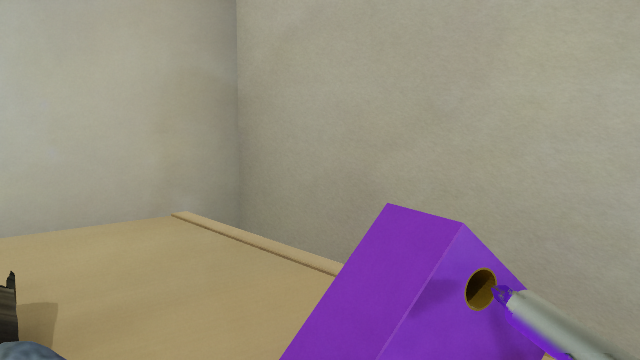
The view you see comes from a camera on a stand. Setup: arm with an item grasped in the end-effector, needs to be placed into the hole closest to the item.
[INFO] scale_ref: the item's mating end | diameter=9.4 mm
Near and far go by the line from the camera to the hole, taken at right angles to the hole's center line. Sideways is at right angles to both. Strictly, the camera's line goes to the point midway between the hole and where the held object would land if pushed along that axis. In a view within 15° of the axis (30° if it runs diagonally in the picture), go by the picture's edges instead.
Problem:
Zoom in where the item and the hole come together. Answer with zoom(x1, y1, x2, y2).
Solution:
zoom(390, 110, 640, 360)
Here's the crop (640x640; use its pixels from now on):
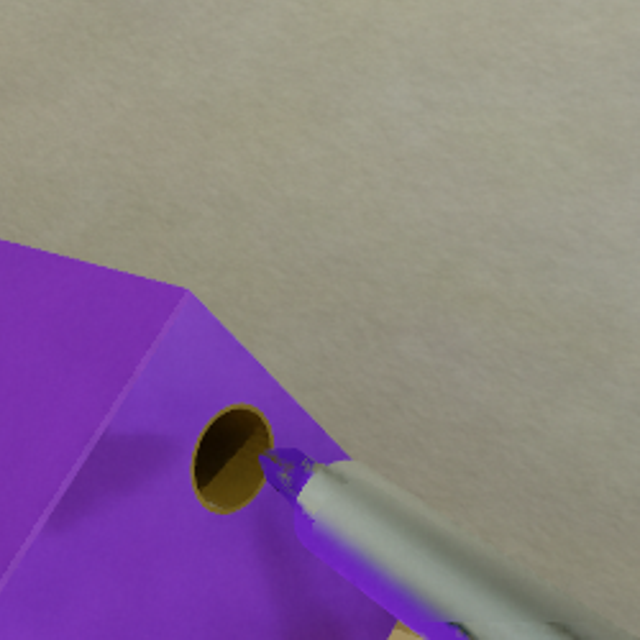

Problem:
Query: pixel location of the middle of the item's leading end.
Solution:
[263, 455]

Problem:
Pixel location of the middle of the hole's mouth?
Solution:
[233, 458]

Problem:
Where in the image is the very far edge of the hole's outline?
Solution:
[266, 471]

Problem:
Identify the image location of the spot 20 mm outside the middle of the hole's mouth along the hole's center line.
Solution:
[396, 525]

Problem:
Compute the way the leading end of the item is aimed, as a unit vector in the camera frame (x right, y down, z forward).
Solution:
[-0.27, -0.21, 0.94]

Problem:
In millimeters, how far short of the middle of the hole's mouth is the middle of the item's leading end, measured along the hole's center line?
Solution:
6 mm

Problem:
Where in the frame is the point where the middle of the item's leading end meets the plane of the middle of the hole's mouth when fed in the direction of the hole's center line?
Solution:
[218, 438]

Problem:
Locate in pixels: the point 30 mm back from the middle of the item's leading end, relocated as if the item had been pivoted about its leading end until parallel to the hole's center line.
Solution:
[551, 568]

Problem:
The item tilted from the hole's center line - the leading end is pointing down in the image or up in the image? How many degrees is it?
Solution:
Up, 9°

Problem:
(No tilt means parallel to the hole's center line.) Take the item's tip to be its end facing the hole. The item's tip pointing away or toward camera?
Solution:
away

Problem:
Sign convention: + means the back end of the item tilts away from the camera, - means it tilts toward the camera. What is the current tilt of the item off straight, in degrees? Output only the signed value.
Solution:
-9

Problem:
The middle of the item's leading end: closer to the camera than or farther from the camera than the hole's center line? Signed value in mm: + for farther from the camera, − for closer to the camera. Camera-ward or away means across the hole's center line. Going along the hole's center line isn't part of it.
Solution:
-3

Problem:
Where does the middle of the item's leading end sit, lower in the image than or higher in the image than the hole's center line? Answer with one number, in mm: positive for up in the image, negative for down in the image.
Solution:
1

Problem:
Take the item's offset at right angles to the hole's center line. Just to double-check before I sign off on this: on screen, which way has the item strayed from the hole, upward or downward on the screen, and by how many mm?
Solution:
Upward, 1 mm
